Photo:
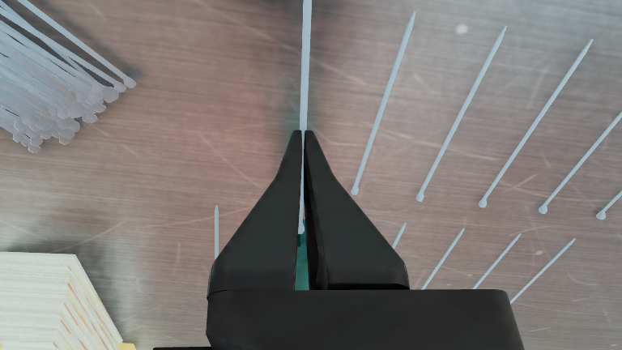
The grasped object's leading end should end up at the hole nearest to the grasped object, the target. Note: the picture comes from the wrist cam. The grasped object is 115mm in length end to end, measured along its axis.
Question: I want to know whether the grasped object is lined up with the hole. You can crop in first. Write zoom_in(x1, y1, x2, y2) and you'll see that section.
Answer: zoom_in(260, 170, 360, 270)
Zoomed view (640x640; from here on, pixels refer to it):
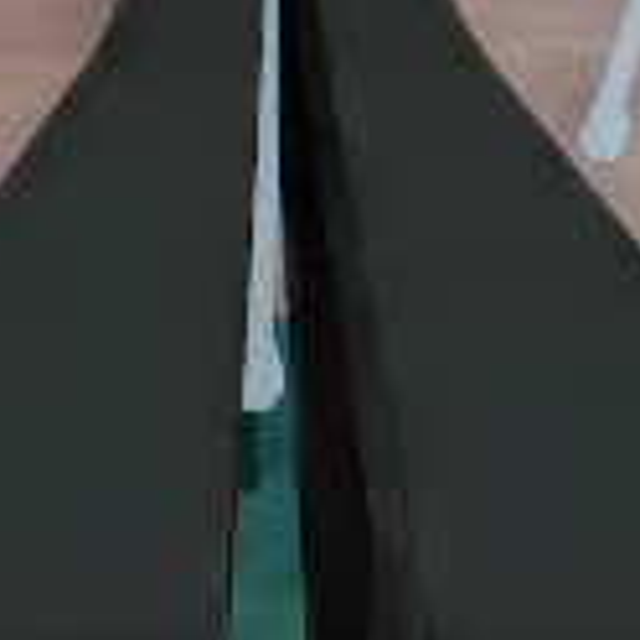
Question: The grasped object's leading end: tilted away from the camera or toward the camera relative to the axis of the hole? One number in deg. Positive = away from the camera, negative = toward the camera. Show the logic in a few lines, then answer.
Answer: If it were straight, the grasped object would be seen about 37° from end-on
It's seen about 41° from end-on
Its rear end leans 41 - 37 = 4° away from the camera, so its leading end points toward the camera
Answer: -4
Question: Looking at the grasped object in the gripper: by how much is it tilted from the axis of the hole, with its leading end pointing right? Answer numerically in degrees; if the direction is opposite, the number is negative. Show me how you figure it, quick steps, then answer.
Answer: Leading end at [251, 400]
30 mm back along its center line: [261, 103]
If it were straight, that would be at [258, 125]
The difference has a component of 2.4 px right
At about 14.8 px/mm, that's 2.4 / 14.8 = 0.2 mm
Its rear end leans asin(0.2 / 30) = 0° that way
Answer: 0
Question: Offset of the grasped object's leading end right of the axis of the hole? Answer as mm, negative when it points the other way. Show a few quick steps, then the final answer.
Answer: Leading end at [251, 400], hole at [220, 442]
Gap along the axis ≈ 3.1 mm
Pushed straight in, it lands at [250, 424]
Its miss has a component of 30.1 px right
Scale that way ≈ 13.18 px/mm
Offset = 30.1 / 13.18 = 2.3 mm
Answer: 2.3
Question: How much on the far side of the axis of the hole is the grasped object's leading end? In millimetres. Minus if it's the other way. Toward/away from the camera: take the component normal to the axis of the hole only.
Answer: 1.6
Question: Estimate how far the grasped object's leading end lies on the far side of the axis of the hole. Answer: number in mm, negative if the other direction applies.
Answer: 1.6
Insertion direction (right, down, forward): [-0.04, 0.71, 0.71]
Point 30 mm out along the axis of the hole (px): [223, 174]
